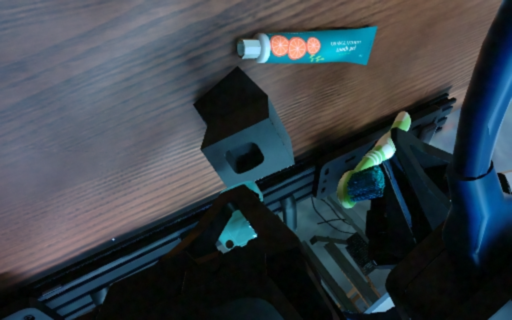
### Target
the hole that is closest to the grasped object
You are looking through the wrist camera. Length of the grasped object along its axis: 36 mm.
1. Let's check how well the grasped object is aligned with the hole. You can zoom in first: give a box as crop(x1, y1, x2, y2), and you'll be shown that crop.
crop(150, 90, 330, 270)
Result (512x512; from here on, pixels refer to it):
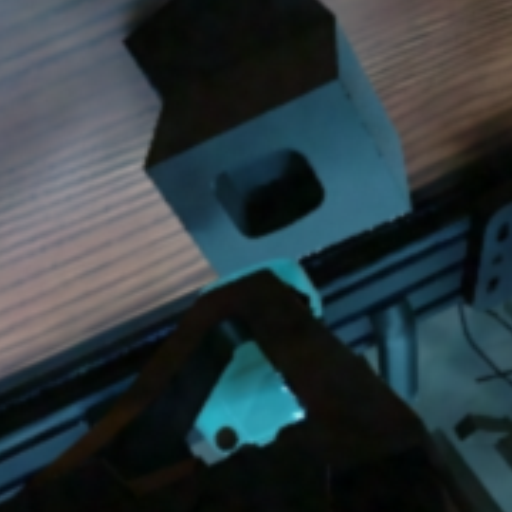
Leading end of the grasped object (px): (261, 292)
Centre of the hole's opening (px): (269, 193)
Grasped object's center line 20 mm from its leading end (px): (257, 357)
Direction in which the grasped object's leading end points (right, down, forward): [0.00, -0.52, 0.86]
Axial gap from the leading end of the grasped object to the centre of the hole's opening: 31.8 mm
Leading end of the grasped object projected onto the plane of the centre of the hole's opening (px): (267, 210)
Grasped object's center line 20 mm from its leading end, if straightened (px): (256, 358)

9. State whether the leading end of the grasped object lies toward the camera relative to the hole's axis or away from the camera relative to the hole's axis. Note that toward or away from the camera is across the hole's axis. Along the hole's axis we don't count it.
Away

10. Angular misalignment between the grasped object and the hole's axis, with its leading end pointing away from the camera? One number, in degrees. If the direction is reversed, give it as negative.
0
